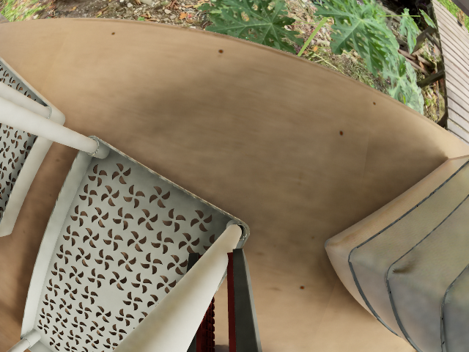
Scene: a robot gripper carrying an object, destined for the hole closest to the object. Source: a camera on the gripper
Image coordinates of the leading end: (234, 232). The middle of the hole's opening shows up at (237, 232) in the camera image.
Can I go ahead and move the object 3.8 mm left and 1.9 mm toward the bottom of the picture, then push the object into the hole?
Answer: No. That move goes the wrong way. Swing the object's tail end 11.5 deg right, pivoting on its leading end. Move the object 3.8 mm right and 1.9 mm toward the bottom of the picture. Then push it straight in.
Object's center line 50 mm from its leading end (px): (224, 247)
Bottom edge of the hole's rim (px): (237, 239)
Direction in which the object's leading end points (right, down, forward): [0.11, 0.05, 0.99]
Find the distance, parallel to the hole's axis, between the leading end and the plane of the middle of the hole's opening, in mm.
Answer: Hard to tell when looking along the axis: probably 3 to 24 mm. A look from the side would settle it.
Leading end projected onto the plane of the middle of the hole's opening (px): (232, 229)
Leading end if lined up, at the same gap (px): (238, 234)
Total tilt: 11.6 deg
